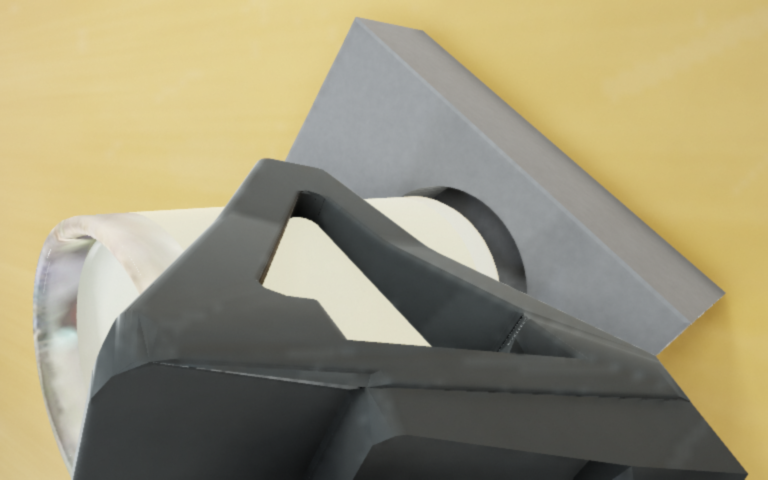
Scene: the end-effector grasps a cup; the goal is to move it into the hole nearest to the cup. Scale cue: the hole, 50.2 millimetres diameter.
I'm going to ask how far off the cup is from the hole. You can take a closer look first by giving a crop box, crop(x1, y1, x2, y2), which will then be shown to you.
crop(250, 80, 590, 420)
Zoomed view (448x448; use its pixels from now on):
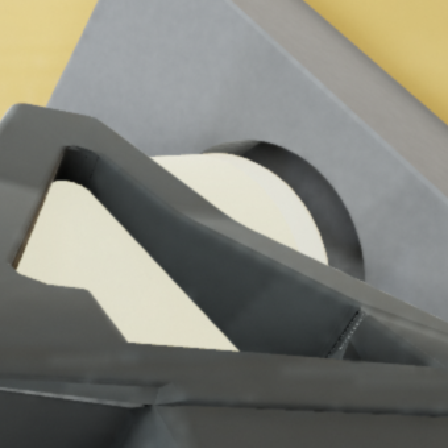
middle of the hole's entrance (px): (249, 266)
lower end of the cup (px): (232, 271)
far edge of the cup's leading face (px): (155, 296)
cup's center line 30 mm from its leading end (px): (124, 304)
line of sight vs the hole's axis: 37°
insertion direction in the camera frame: [0.64, -0.13, 0.76]
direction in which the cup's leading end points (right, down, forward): [0.67, -0.13, 0.73]
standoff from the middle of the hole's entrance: 2 mm
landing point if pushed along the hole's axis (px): (239, 269)
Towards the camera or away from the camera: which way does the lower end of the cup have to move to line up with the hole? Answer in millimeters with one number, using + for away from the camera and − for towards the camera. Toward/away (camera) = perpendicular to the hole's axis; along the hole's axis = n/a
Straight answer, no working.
-3
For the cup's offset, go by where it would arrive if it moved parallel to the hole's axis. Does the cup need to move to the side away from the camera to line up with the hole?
No
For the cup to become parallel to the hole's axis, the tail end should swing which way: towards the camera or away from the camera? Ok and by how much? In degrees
towards, 3°
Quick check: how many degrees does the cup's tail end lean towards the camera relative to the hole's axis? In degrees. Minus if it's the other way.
-3
